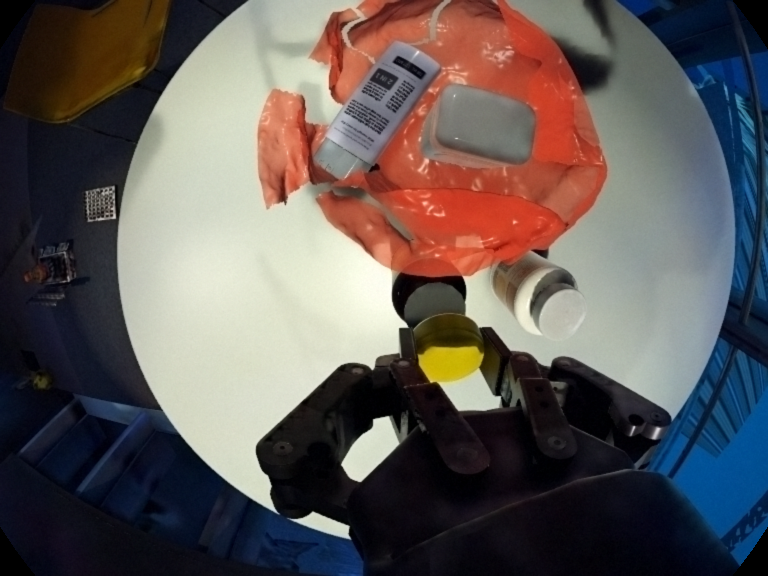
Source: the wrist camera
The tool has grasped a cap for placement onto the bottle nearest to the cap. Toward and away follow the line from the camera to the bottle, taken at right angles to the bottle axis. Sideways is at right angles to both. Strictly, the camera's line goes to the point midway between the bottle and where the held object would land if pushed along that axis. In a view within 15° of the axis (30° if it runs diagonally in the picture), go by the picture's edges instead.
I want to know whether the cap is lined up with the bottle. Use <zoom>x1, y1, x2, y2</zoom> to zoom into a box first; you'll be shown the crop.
<zoom>370, 210, 550, 390</zoom>
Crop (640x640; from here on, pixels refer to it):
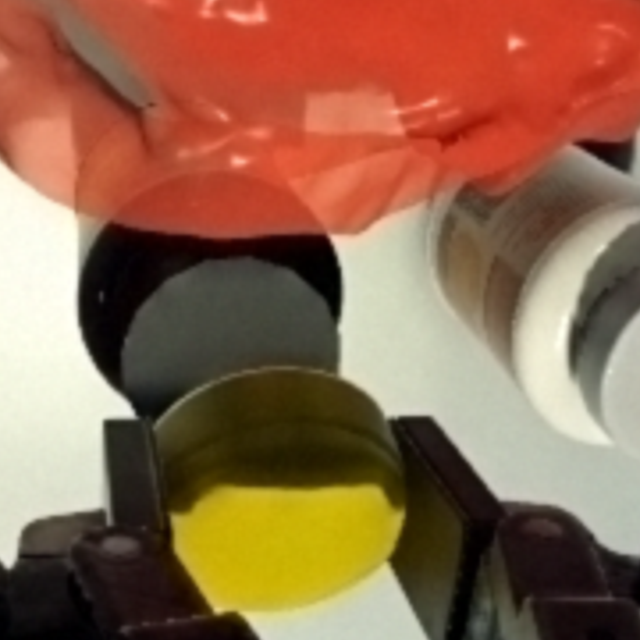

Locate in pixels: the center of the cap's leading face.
(266, 463)

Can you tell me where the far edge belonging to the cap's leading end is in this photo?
(294, 537)

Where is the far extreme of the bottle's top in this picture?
(263, 456)

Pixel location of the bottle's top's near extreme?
(198, 264)

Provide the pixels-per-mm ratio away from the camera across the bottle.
5.6

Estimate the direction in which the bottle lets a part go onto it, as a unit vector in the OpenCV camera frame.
[0.02, -0.33, 0.94]

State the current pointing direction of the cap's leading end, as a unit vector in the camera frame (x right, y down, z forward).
[0.00, -0.60, 0.80]

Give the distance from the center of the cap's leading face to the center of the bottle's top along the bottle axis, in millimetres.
12.7 mm

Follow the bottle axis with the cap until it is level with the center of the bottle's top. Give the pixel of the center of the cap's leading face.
(254, 426)

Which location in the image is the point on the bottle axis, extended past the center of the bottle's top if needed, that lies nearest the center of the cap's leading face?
(243, 398)

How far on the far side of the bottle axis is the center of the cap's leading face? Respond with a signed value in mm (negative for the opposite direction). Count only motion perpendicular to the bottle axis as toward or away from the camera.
11.9

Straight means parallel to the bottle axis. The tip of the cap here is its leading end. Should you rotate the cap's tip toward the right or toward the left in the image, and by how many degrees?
Toward the left, 5.5°

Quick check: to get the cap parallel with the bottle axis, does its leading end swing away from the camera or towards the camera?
away

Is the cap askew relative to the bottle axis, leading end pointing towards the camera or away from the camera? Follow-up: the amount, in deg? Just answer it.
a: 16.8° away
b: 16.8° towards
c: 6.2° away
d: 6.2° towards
b
